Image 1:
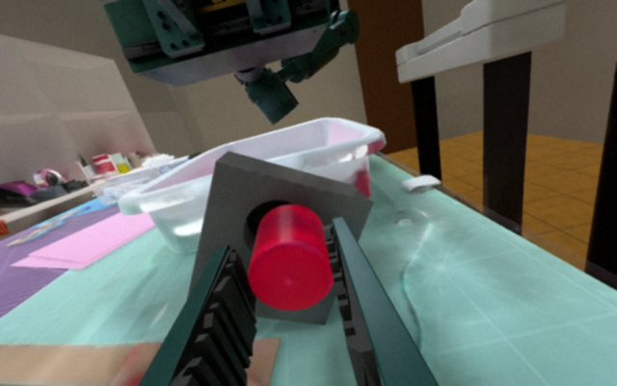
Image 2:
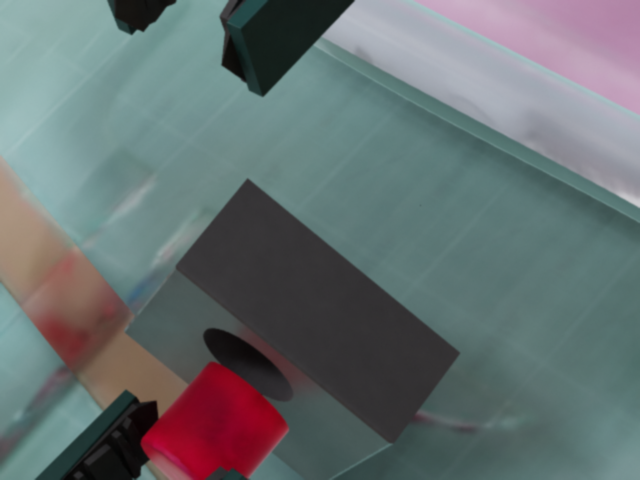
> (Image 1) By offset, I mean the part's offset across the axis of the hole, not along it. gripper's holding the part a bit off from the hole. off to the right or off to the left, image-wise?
to the right

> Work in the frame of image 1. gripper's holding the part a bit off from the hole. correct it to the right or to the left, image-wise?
to the left

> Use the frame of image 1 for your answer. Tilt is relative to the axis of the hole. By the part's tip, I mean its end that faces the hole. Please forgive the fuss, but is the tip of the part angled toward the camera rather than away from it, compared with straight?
Yes

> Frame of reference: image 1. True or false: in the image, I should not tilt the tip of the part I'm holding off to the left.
False

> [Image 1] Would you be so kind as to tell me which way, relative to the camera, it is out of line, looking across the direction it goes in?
Toward the camera
